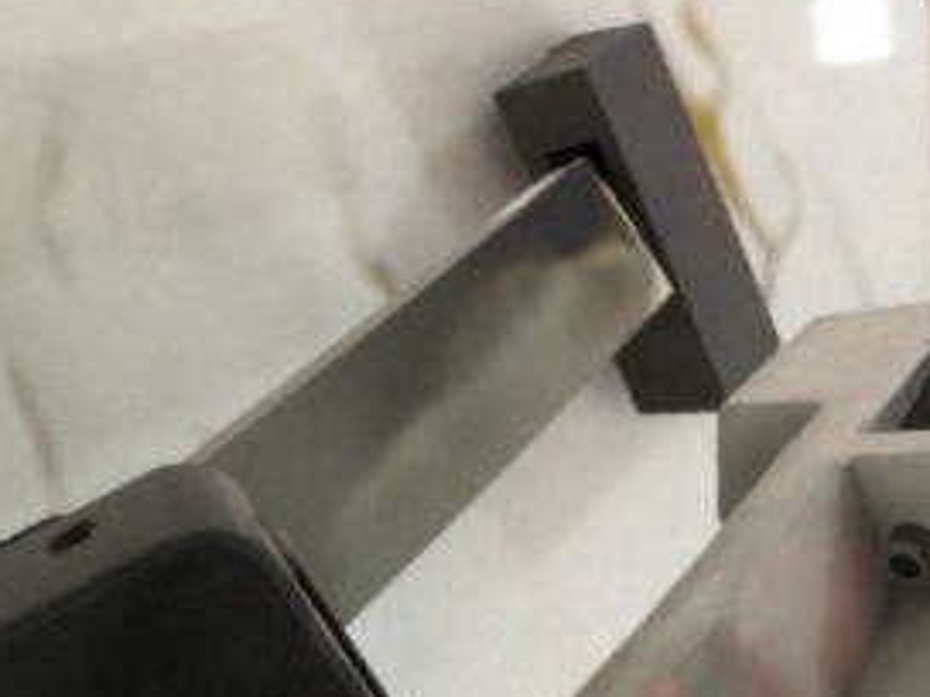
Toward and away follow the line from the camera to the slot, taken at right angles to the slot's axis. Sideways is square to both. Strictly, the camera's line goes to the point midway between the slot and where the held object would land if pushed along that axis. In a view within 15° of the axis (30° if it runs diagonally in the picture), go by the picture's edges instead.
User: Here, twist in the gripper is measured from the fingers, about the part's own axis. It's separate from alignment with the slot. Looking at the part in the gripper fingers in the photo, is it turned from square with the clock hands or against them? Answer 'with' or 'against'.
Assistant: against
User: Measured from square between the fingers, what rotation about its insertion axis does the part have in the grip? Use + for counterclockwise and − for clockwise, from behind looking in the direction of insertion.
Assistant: 10°
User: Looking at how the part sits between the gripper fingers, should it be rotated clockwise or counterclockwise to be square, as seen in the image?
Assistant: Clockwise
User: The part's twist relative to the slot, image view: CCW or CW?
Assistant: CCW
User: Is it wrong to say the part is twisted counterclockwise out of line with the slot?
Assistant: No
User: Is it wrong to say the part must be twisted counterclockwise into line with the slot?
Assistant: Yes
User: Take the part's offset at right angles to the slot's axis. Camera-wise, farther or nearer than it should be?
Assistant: Nearer
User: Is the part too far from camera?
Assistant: No
